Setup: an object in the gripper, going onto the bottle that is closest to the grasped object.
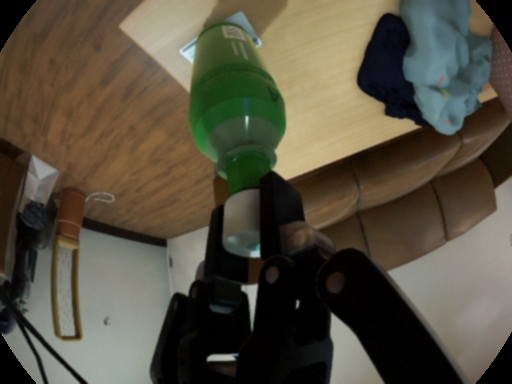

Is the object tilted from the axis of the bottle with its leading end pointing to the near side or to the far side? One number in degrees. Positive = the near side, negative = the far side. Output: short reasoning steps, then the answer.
If it were straight, the object would be seen about 68° from end-on
It's seen about 56° from end-on
Its rear end leans 68 - 56 = 12° to the near side, so its leading end points to the far side
Final answer: -12

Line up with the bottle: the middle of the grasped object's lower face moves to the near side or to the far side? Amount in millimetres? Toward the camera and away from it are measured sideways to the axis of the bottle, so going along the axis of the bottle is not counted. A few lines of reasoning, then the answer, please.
Leading end at x=255, y=207, bottle at x=253, y=196
Gap along the axis ≈ 6.1 mm
Pushed straight on, it lands at x=253, y=196
Its miss has a component of 0.2 px to the near side
Scale that way ≈ 0.86 px/mm
Offset = 0.2 / 0.86 = 0.2 mm
Final answer: 0.2 mm to the far side

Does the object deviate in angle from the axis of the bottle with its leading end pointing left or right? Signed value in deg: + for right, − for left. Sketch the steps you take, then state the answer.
Leading end at x=255, y=207
20 mm back along its center line: x=256, y=245
If it were straight, that would be at x=263, y=247
The difference has a component of 5.9 px left
At about 2.25 px/mm, that's 5.9 / 2.25 = 2.6 mm
Its rear end leans asin(2.6 / 20) = 7° that way, so its leading end points right
Final answer: 7

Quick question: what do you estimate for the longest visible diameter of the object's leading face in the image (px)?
61

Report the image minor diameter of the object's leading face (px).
34
